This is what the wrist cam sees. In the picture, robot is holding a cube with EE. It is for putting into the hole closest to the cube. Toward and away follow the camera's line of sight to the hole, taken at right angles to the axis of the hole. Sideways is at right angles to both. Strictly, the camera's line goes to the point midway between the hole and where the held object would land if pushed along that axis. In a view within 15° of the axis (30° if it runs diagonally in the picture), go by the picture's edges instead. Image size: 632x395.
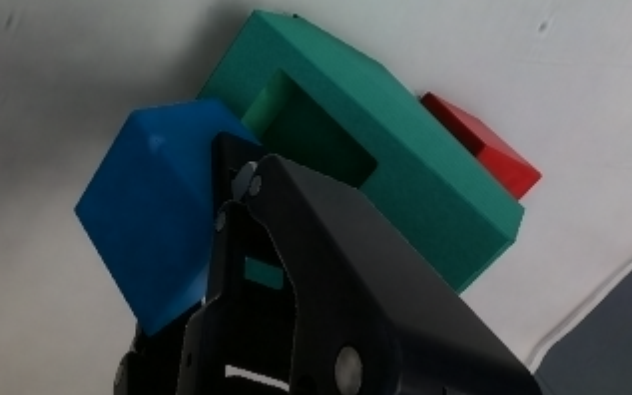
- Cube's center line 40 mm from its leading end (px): (158, 211)
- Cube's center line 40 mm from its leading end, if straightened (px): (155, 204)
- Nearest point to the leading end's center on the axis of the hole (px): (281, 161)
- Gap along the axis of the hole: 0.42 cm
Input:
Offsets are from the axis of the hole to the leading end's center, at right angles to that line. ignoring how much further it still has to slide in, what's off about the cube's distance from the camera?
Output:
it's too far
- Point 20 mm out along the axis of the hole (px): (259, 168)
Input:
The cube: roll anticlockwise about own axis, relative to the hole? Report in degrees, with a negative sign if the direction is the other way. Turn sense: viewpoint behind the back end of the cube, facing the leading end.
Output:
0.6
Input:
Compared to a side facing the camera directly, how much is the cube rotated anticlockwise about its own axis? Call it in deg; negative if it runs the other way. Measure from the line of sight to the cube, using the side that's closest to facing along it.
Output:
25.2
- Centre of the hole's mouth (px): (287, 159)
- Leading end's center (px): (226, 182)
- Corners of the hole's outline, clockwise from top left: (279, 66), (380, 163), (296, 261), (215, 156)
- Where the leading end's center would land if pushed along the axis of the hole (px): (232, 180)
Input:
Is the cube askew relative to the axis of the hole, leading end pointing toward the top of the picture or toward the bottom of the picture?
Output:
Up
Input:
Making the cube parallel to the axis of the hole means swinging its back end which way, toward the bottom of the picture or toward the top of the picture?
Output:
Up
